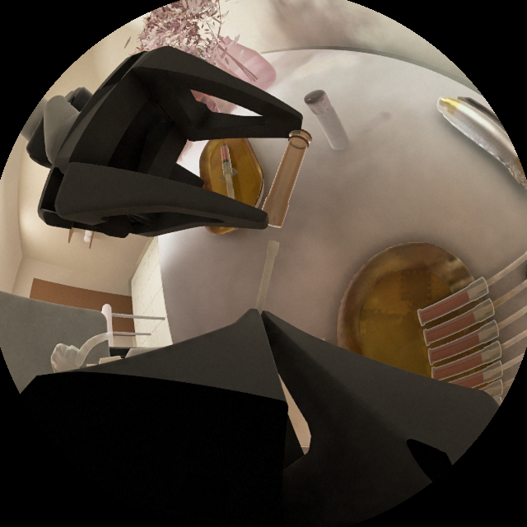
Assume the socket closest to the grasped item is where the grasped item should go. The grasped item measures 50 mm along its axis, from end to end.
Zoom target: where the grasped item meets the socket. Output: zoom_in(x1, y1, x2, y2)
zoom_in(210, 200, 320, 310)
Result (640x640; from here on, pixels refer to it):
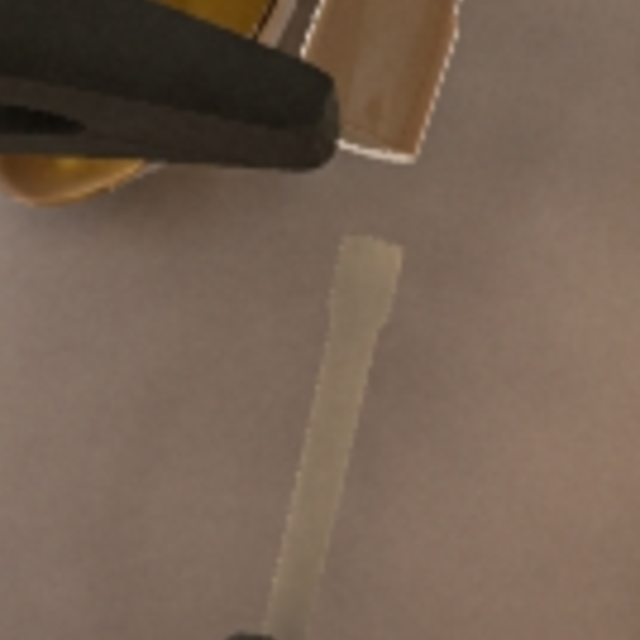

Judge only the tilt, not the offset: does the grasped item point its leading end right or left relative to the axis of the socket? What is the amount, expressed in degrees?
Left, 4 degrees

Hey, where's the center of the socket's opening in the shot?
(348, 133)

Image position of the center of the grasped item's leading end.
(374, 238)

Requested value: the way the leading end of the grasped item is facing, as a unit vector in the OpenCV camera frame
[0.21, -0.97, -0.13]

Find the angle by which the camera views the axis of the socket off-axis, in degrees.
81 degrees

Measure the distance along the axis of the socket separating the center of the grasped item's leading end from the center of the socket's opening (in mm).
6 mm

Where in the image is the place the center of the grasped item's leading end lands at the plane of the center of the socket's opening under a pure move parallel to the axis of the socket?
(398, 156)

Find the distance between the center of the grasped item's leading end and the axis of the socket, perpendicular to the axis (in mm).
5 mm
